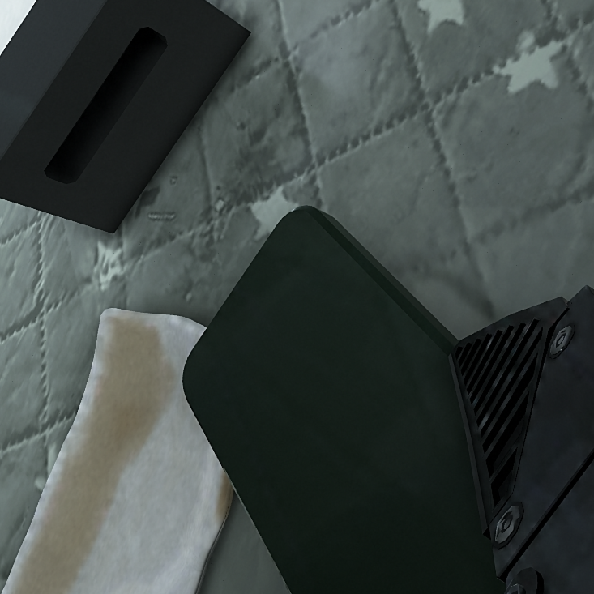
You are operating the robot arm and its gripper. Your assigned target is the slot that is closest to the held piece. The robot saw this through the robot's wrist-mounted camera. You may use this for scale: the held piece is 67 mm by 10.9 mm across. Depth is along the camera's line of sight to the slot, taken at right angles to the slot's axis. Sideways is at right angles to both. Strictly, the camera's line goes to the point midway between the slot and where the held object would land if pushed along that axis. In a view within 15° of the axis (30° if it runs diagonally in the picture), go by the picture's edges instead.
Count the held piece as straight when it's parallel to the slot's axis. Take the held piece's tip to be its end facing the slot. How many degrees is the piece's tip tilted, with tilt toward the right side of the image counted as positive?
3°
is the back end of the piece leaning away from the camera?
no
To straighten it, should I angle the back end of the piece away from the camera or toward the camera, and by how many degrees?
Away from the camera, 7 degrees
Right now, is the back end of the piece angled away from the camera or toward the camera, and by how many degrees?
Toward the camera, 7 degrees
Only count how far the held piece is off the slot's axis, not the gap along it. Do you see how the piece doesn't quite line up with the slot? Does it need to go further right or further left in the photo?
It needs to go further right.
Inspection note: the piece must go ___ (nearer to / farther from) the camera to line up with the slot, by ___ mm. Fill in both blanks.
Nearer to, 2 mm
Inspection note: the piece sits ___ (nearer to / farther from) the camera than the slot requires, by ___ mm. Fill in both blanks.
Farther from, 2 mm
